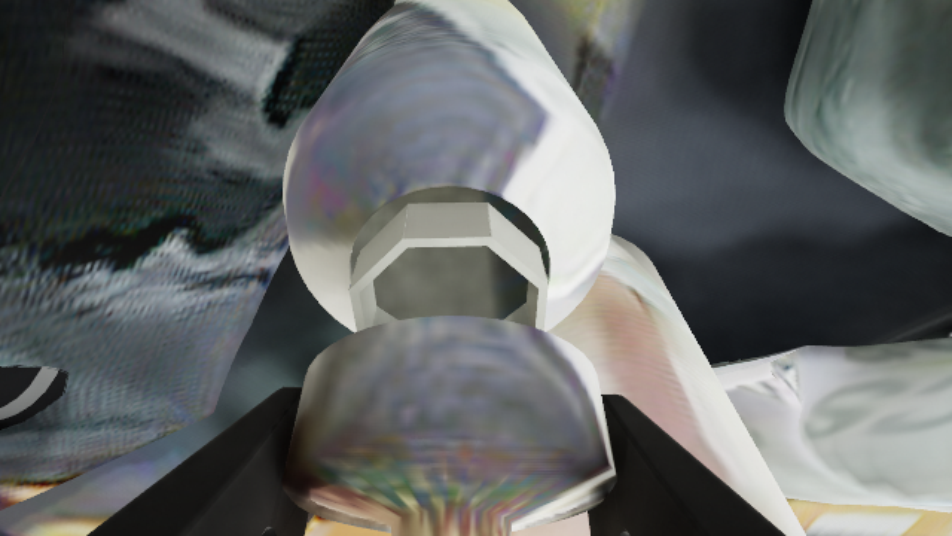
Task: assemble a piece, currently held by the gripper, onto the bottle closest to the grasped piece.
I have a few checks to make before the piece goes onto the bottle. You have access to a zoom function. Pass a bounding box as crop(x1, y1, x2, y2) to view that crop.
crop(190, 46, 680, 536)
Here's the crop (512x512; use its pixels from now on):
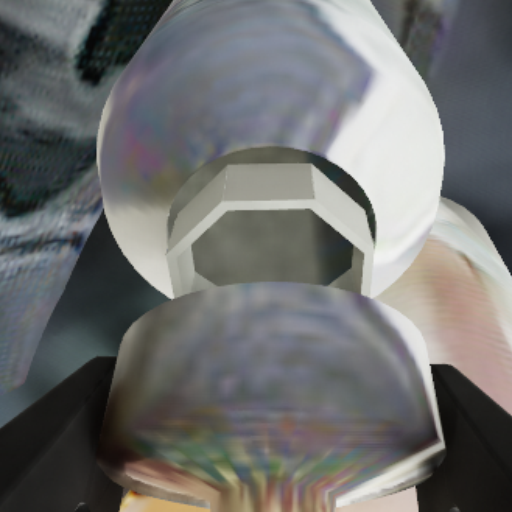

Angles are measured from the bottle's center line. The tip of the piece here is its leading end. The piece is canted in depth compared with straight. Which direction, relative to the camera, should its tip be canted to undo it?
Away from the camera

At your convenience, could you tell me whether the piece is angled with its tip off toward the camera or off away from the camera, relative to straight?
Toward
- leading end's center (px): [274, 361]
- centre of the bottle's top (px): [271, 285]
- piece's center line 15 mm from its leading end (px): [273, 491]
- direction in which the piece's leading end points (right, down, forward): [-0.02, -0.76, 0.65]
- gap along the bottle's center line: 14 mm
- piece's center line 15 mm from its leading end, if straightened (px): [273, 476]
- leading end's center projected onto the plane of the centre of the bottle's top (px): [275, 285]
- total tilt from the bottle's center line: 14°
